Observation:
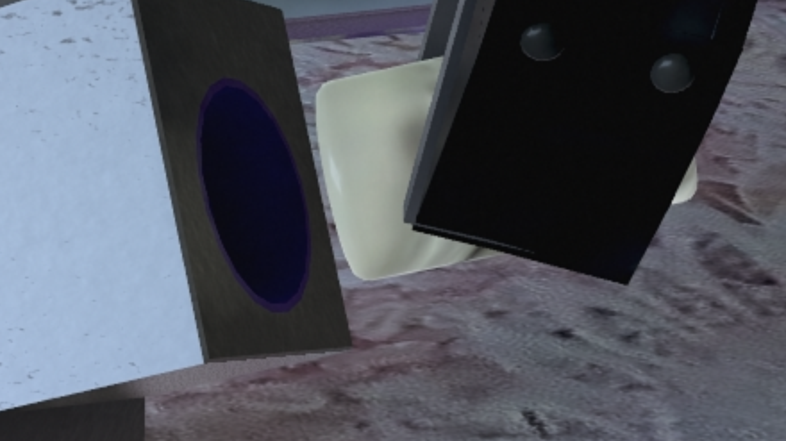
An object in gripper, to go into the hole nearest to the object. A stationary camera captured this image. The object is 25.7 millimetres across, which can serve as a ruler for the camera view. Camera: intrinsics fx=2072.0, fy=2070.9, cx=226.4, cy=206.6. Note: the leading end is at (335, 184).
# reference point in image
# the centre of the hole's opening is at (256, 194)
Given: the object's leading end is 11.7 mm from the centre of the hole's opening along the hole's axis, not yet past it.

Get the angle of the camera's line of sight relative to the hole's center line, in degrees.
66

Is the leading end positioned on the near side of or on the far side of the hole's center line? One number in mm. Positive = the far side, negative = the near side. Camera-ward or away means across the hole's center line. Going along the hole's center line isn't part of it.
-1.3

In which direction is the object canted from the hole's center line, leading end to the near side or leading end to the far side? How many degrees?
16° to the near side

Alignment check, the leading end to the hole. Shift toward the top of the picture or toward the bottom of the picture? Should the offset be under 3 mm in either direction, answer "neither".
neither

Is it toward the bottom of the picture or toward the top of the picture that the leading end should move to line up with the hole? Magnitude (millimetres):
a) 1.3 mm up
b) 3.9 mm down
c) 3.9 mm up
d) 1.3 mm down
a

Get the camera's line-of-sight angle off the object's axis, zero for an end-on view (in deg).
84

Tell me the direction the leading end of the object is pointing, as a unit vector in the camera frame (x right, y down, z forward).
[-0.97, 0.20, 0.16]

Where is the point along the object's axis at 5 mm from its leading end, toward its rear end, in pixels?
(373, 176)

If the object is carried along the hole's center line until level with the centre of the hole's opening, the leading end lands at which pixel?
(254, 205)
